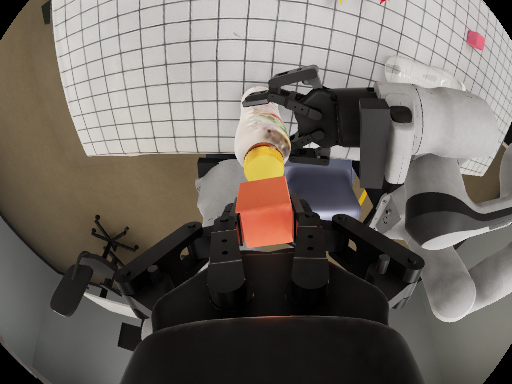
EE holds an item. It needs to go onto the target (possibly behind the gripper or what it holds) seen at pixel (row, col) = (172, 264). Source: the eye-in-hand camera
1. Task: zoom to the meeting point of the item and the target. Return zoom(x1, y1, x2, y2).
zoom(200, 130, 340, 270)
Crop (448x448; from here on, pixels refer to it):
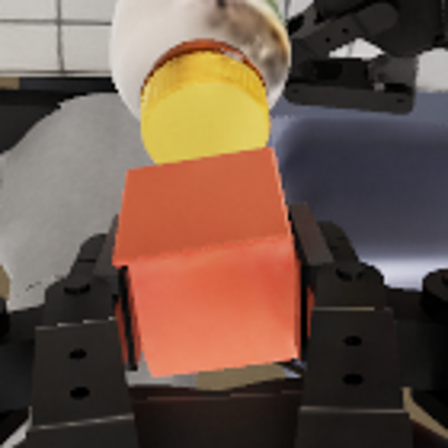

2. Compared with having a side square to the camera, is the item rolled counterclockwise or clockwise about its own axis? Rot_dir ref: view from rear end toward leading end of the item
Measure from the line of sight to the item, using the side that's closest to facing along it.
counterclockwise

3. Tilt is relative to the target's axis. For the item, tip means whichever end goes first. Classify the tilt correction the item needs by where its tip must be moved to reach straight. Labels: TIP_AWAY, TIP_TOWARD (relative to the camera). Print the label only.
TIP_TOWARD

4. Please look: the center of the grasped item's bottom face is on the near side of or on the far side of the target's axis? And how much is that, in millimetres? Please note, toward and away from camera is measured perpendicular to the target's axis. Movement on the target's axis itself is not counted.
near side, 3.5 mm

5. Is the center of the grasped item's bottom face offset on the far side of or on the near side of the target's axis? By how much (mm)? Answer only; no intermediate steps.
near side, 3.5 mm
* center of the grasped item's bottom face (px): (211, 216)
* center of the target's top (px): (205, 135)
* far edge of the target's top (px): (209, 182)
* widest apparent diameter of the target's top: 127 px
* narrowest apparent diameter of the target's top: 100 px
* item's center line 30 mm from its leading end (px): (214, 299)
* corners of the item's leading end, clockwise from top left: (124, 167), (272, 143), (288, 259), (157, 279)
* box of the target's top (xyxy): [143, 81, 269, 182]
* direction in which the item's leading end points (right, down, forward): [0.01, -0.56, 0.83]
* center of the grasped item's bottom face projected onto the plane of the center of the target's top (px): (205, 125)
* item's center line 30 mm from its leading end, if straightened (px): (216, 313)
